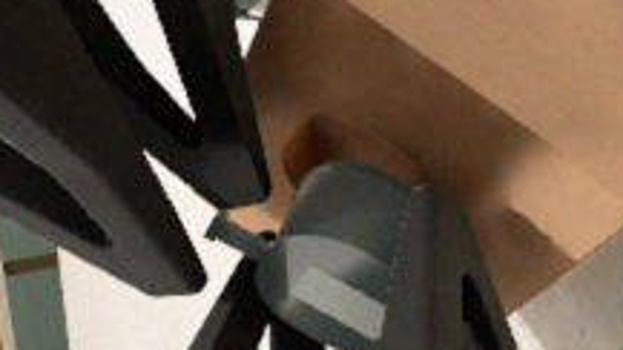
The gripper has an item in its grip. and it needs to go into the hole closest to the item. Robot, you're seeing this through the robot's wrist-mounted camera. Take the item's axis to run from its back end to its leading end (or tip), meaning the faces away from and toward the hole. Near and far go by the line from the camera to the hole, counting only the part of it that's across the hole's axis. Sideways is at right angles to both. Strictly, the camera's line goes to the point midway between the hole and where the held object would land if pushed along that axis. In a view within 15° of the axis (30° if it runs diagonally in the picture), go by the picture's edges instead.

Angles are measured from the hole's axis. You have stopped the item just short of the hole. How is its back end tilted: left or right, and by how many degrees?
Right, 8°

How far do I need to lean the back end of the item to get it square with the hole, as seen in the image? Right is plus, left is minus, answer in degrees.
-8°

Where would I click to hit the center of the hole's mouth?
(354, 182)

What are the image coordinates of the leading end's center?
(373, 225)

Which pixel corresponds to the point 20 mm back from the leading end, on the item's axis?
(344, 302)

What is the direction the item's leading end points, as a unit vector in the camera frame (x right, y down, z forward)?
[0.29, -0.64, 0.71]

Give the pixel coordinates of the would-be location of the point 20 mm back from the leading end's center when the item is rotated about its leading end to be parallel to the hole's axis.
(328, 296)

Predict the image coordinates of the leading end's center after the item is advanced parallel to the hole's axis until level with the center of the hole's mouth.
(389, 199)

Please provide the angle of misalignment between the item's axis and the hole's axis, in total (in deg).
9°
